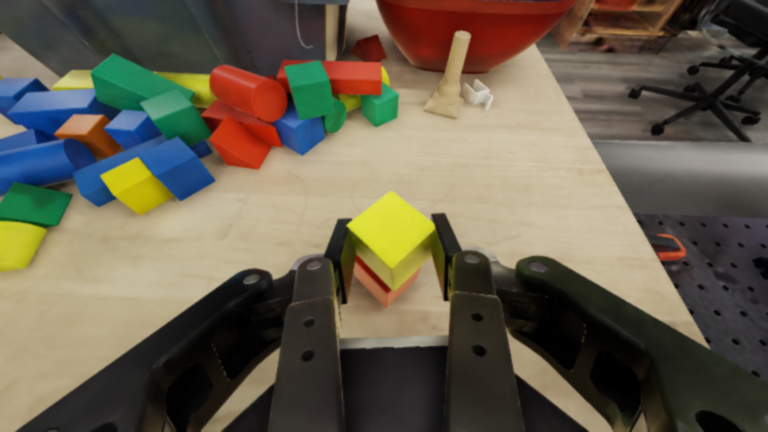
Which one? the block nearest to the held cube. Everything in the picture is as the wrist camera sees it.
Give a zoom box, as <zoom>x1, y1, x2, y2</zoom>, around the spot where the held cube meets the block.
<zoom>290, 200, 460, 370</zoom>
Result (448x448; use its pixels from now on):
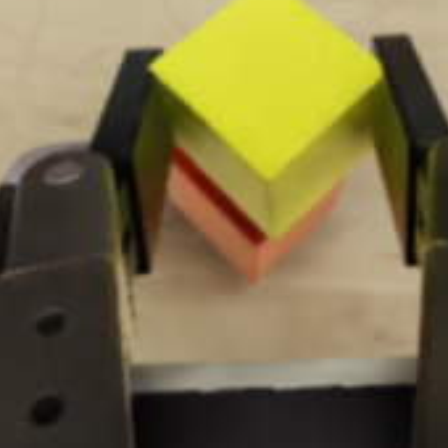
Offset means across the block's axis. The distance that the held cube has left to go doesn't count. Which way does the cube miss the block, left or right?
right
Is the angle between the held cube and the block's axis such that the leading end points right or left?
Right
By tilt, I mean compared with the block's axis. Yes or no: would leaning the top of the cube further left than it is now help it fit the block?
no
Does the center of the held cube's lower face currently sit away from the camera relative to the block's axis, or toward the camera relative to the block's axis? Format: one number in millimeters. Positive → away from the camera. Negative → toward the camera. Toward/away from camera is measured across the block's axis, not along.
-2
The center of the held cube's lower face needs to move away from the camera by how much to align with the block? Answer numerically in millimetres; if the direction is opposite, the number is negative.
2
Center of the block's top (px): (257, 150)
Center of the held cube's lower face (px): (273, 143)
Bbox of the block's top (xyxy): [158, 66, 355, 248]
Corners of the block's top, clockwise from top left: (158, 146), (257, 66), (355, 154), (256, 248)
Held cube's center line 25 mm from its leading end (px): (267, 79)
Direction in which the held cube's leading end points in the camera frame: [0.07, 0.56, 0.83]
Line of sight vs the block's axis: 25°
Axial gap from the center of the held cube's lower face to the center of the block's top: 8 mm
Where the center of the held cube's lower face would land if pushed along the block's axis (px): (271, 159)
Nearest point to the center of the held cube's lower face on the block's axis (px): (258, 133)
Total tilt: 5°
